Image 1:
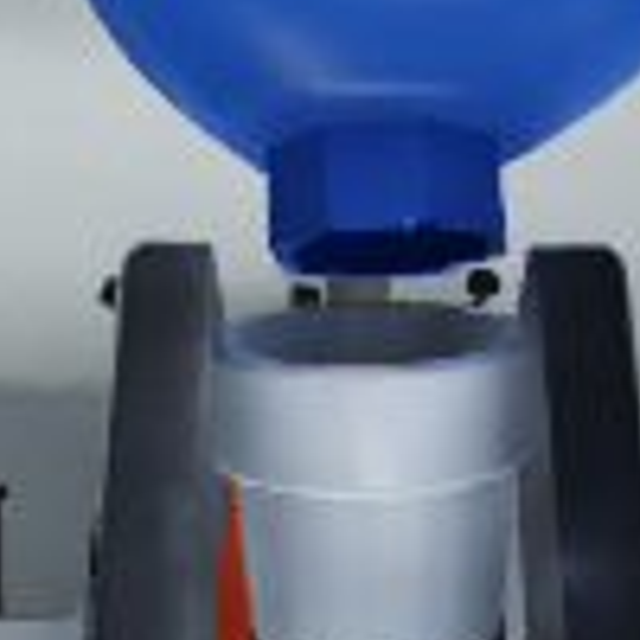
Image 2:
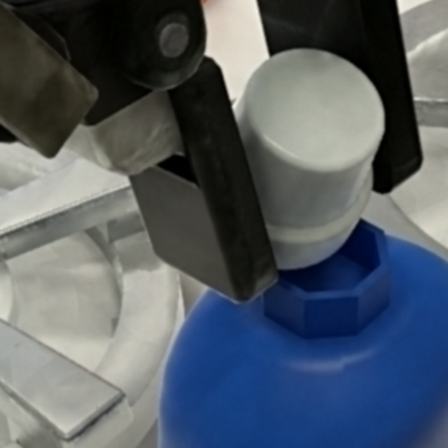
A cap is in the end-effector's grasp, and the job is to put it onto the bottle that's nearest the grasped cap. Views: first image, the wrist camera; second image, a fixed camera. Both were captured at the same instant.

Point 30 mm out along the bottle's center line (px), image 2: [324, 91]
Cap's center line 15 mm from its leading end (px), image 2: [300, 139]
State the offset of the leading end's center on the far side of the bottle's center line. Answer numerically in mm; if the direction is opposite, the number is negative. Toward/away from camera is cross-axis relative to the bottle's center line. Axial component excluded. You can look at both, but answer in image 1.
-8.3
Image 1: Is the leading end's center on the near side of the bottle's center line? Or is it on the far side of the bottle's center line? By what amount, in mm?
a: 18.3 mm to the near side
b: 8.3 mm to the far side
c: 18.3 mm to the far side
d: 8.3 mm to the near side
d
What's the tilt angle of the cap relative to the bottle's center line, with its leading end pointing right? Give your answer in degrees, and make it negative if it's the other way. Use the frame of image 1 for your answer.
1
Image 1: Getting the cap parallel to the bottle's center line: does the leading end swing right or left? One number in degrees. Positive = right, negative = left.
-1
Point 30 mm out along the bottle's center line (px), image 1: [409, 633]
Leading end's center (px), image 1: [369, 331]
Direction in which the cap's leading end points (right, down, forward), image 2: [-0.19, 0.46, 0.87]
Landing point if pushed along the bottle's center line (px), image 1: [364, 229]
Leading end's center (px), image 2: [272, 193]
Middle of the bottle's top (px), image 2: [323, 252]
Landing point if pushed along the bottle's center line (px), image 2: [273, 232]
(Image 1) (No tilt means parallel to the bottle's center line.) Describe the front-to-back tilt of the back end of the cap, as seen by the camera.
Leaning away from the camera
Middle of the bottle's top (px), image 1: [389, 253]
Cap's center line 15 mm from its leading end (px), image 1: [376, 524]
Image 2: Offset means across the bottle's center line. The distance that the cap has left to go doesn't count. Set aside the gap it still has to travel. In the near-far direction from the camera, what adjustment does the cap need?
Move it nearer the camera.
